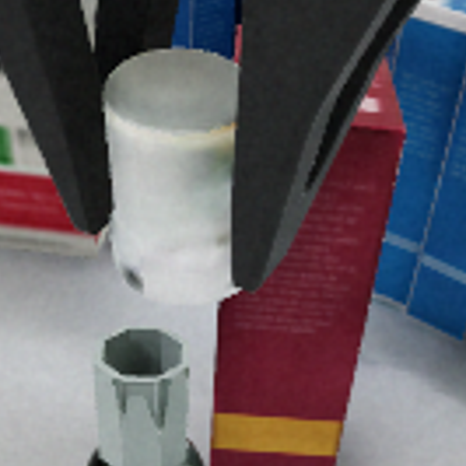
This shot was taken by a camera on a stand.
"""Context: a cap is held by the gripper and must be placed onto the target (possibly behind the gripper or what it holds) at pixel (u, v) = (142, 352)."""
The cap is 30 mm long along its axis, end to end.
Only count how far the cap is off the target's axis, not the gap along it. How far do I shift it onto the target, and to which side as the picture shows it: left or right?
7.6 mm to the left

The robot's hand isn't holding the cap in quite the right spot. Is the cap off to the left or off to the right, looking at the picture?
It's off to the right.

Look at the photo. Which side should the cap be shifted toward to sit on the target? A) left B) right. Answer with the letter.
A

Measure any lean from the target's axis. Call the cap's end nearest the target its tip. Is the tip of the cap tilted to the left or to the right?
The tip is tilted to the right.

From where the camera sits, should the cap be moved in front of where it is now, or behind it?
behind

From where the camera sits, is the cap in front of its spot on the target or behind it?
in front

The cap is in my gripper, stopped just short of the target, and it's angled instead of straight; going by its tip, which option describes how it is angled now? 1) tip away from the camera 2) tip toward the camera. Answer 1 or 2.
1
